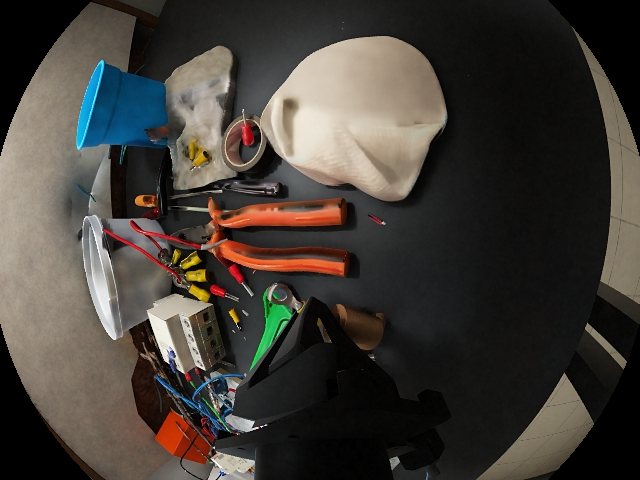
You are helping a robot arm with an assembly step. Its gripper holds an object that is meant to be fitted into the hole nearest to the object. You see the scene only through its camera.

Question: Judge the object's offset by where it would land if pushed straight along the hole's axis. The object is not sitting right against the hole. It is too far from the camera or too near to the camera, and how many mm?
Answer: Too far from the camera, by 2.7 mm.
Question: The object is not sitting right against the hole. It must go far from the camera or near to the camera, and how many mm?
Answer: Near to the camera, by 2.7 mm.
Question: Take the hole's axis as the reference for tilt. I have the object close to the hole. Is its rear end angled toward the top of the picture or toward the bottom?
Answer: Top
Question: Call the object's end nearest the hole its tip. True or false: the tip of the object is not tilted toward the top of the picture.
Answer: True
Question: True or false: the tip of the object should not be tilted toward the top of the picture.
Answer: False
